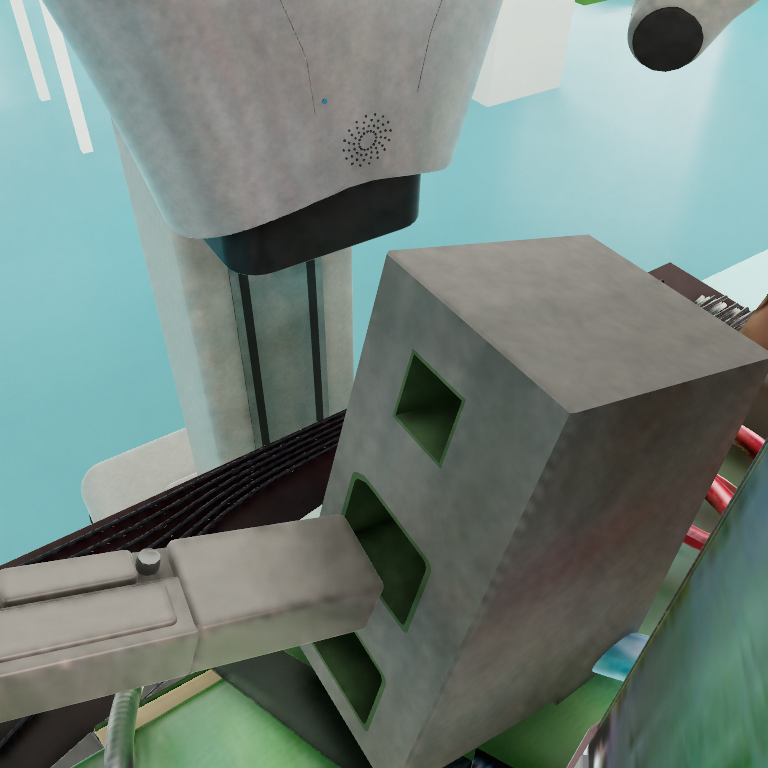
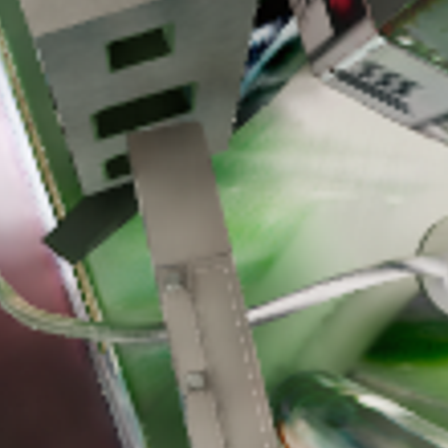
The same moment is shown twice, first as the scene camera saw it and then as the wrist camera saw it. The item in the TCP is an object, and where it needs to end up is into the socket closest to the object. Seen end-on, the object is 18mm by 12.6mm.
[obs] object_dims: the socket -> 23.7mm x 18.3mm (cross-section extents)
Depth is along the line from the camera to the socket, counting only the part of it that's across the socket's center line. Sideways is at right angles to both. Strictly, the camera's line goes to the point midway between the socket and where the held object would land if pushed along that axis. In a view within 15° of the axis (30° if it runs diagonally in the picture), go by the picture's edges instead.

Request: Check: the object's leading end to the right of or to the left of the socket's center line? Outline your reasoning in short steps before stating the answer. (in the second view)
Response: Leading end at (164, 135), socket at (144, 111)
Gap along the axis ≈ 7.1 mm
Pushed straight in, it lands at (154, 108)
Its miss has a component of 10.7 px right
Scale that way ≈ 4.23 px/mm
Offset = 10.7 / 4.23 = 2.5 mm
Answer: Right
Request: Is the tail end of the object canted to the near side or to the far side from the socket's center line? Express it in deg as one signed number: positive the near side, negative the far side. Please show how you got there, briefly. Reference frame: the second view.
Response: If it were straight, the object would be seen about 71° from end-on
It's seen about 66° from end-on
Its tail end leans 71 - 66 = 5° to the near side, so its leading end points to the far side
Answer: +5
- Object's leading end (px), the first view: (356, 569)
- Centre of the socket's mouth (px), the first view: (380, 548)
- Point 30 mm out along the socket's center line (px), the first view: (233, 600)
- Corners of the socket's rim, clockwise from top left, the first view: (357, 471), (429, 561), (403, 627), (338, 537)
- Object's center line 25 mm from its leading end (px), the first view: (223, 596)
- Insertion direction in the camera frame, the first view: [0.81, -0.17, 0.57]
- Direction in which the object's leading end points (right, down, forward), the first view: [0.84, -0.04, 0.54]
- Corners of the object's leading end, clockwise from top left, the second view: (125, 132), (202, 117), (200, 138), (127, 153)
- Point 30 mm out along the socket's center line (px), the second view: (184, 229)
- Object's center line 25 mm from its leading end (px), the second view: (186, 235)
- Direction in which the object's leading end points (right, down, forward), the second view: [-0.20, -0.96, 0.21]
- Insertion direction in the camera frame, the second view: [-0.31, -0.94, 0.13]
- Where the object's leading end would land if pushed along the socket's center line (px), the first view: (387, 557)
